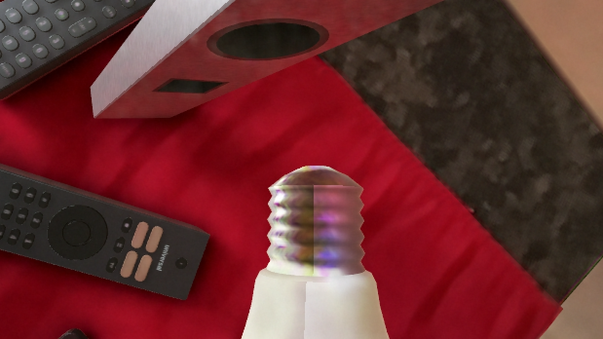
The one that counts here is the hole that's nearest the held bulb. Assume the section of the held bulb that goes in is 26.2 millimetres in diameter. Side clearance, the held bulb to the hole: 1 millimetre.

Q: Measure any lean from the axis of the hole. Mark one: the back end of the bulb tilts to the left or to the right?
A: left
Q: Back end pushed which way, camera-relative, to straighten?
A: Away from the camera.
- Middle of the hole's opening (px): [268, 43]
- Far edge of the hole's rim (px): [272, 57]
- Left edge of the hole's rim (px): [217, 48]
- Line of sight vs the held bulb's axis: 81.6°
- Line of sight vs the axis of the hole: 71.7°
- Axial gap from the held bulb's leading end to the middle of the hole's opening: 35.6 mm
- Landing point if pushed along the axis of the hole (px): [303, 40]
